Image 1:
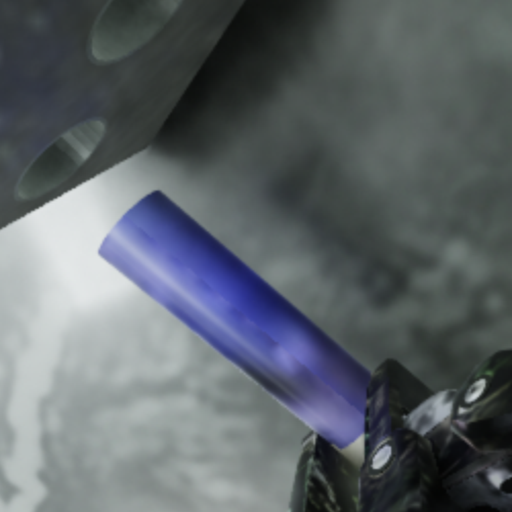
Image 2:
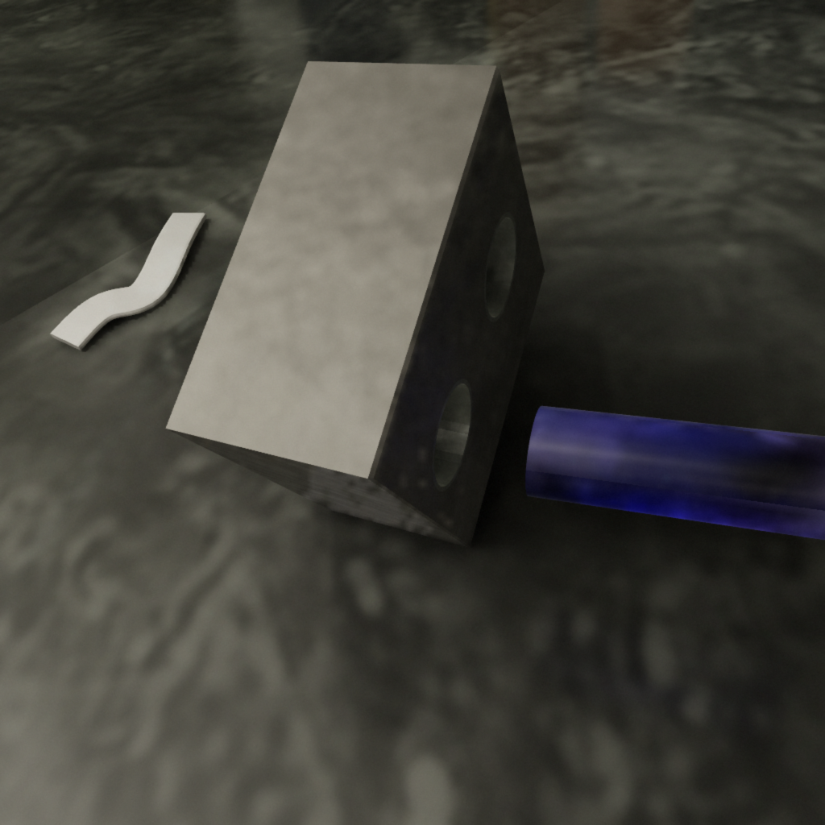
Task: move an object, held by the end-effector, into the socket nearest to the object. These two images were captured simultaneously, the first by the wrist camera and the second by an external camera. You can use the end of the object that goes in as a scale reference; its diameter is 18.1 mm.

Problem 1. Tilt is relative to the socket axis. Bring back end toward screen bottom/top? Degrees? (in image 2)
Toward screen bottom, 6°
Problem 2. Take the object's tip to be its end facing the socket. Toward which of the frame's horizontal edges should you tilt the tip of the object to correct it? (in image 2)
Toward the top edge
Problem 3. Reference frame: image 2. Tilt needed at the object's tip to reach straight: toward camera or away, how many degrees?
Away, 2°
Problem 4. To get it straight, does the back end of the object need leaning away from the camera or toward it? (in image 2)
Toward the camera
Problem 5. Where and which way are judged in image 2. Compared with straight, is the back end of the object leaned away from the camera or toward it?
Away from the camera
